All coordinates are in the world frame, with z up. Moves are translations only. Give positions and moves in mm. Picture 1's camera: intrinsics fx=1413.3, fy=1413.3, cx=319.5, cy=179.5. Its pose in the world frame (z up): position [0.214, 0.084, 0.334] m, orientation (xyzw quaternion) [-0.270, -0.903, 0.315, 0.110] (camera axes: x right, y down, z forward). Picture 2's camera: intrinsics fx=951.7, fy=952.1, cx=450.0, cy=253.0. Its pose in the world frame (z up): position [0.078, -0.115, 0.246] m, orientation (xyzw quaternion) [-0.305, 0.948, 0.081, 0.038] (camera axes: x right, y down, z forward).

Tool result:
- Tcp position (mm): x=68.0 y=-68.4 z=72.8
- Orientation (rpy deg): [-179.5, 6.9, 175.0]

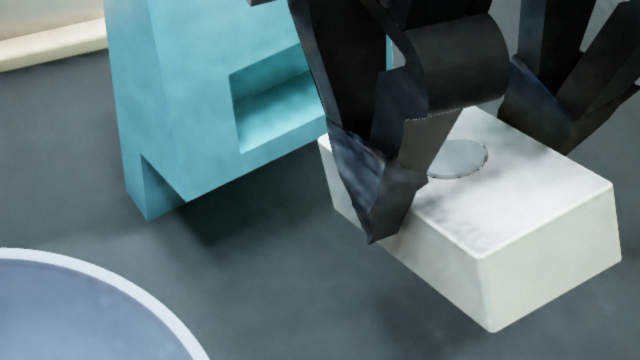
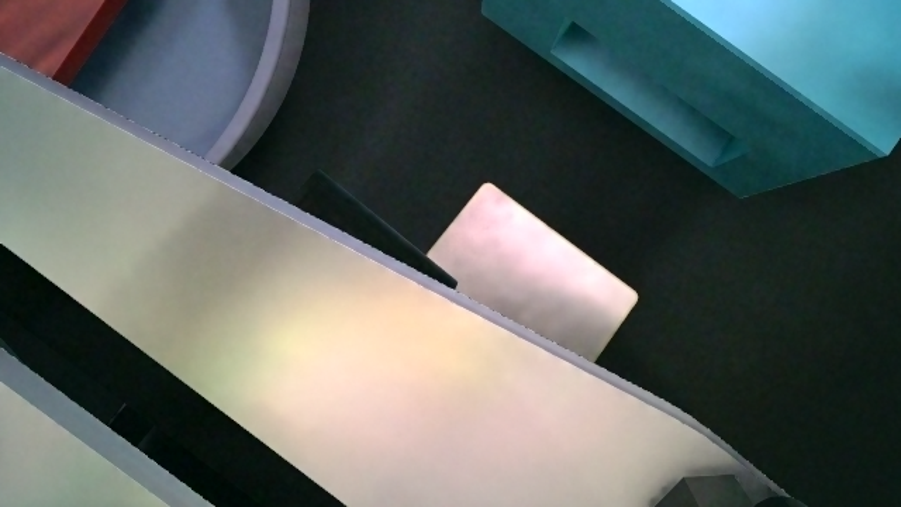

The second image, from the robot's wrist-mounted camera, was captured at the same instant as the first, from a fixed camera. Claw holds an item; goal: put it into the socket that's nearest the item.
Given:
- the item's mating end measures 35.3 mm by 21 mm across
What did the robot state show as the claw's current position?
x=68.0 y=-68.4 z=72.8
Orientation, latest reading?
[-179.5, 6.9, 175.0]
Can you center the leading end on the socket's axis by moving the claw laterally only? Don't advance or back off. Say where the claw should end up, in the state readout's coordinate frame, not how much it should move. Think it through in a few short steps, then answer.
Now at x=68.0 y=-68.4 z=72.8
Move by x=2.8 y=0.0 z=0.1
x: 68.0 + 2.8 = 70.8
y: -68.4 + 0.0 = -68.4
z: 72.8 + 0.1 = 72.9
=> x=70.8 y=-68.4 z=72.9
